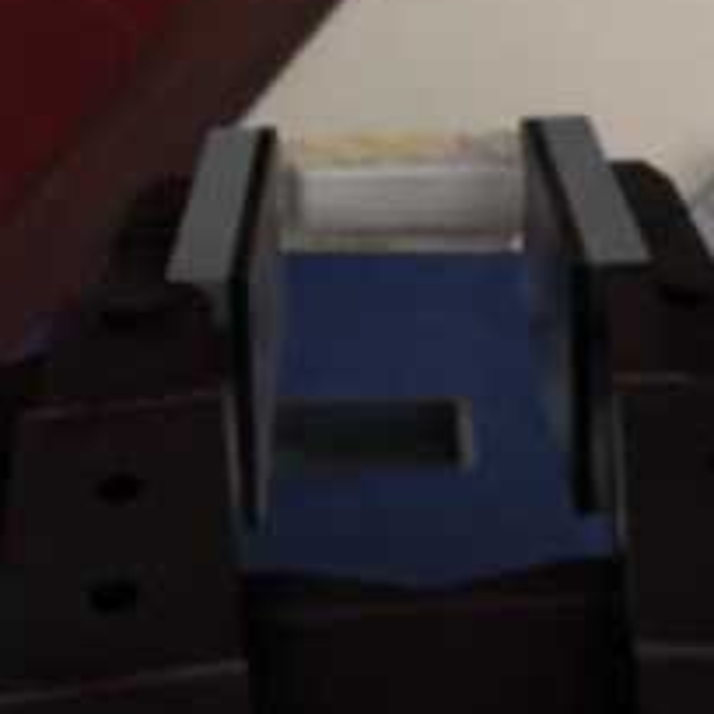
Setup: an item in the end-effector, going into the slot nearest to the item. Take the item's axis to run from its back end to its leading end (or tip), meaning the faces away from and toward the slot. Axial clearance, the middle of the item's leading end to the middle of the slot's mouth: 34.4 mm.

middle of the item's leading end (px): x=397, y=239
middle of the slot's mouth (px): x=330, y=435
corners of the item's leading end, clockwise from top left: x=280, y=225, x=510, y=216, x=517, y=253, x=279, y=263
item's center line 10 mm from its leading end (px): x=397, y=161
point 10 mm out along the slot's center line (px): x=328, y=368
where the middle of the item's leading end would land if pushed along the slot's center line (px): x=397, y=488
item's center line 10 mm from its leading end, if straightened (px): x=397, y=159
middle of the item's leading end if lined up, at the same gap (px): x=325, y=193

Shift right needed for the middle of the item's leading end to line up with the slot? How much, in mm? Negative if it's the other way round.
-8

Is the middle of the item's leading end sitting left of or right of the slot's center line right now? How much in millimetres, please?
8 mm right

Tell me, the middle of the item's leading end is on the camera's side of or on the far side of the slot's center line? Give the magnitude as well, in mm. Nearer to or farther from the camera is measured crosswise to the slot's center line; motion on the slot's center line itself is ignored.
8 mm to the camera's side

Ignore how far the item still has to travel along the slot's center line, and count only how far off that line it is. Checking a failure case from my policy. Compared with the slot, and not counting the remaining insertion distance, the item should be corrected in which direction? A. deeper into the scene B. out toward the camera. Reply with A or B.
A

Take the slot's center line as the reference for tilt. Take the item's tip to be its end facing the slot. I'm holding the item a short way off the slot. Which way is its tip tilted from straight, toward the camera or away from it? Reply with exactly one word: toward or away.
away

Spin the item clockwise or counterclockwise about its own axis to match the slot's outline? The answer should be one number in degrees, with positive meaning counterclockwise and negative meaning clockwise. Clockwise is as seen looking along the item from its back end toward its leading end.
-1.6
